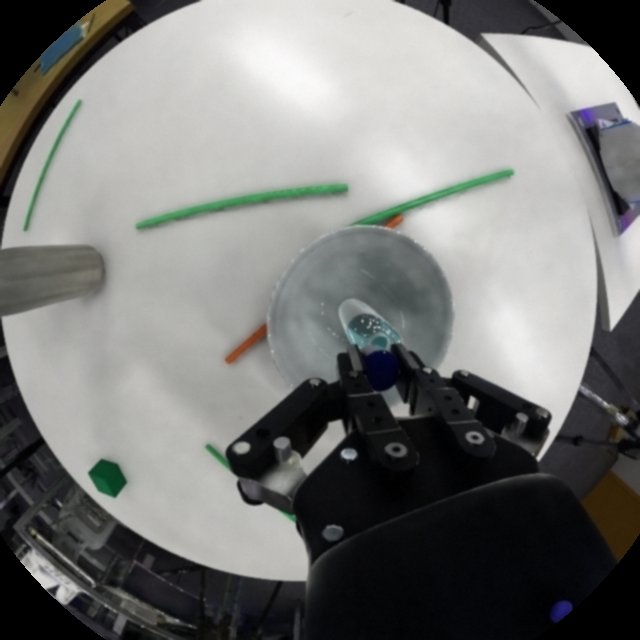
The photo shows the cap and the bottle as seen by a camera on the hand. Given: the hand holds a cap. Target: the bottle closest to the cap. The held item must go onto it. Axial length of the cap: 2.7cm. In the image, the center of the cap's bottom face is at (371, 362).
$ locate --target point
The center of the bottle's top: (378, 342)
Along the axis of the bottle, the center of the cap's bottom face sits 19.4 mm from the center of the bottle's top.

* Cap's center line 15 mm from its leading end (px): (376, 367)
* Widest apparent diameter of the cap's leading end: 36 px
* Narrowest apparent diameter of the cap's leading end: 34 px
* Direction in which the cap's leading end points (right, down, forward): [-0.01, -0.05, 1.00]
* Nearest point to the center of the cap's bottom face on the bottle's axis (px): (384, 351)
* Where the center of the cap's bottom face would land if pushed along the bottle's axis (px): (366, 352)

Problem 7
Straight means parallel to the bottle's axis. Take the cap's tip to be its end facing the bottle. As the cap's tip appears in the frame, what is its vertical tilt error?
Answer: Tip tilted down

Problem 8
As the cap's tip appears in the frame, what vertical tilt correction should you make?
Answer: Tip tilted up

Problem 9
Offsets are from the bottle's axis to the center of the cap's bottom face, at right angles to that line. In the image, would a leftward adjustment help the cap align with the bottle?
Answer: No

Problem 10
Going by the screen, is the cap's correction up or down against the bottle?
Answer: The correction is up on the screen.

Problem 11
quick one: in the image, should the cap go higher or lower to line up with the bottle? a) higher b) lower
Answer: a
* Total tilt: 9°
